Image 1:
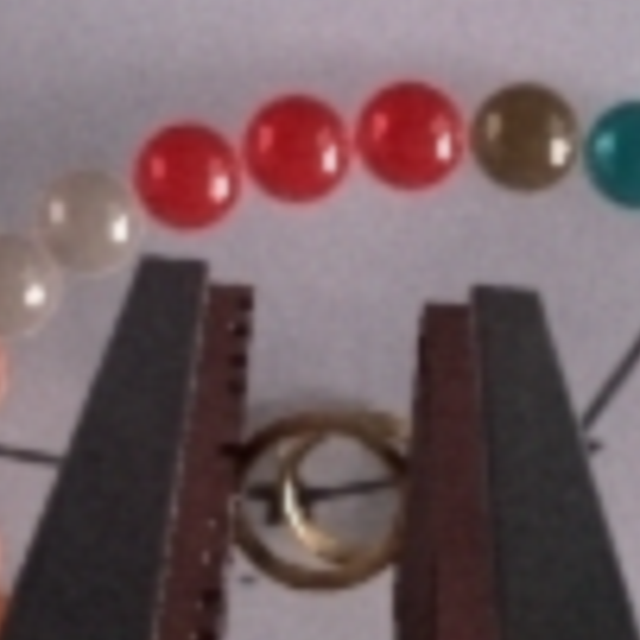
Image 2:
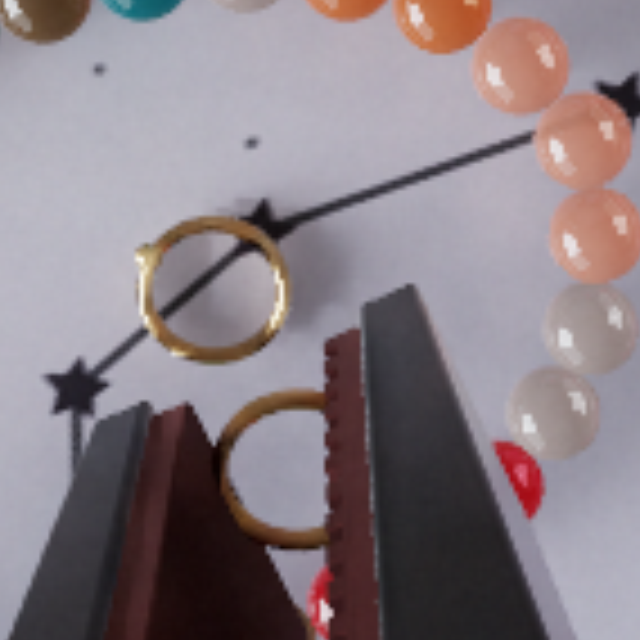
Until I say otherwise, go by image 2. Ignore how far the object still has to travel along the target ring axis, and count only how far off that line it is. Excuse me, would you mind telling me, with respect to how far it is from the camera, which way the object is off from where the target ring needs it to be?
Too far from the camera
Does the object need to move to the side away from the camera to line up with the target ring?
No
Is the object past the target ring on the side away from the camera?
Yes
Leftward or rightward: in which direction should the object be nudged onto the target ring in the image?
Leftward
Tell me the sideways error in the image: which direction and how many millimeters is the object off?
Right, 8.2 mm
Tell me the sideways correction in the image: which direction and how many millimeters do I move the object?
Left, 8.2 mm
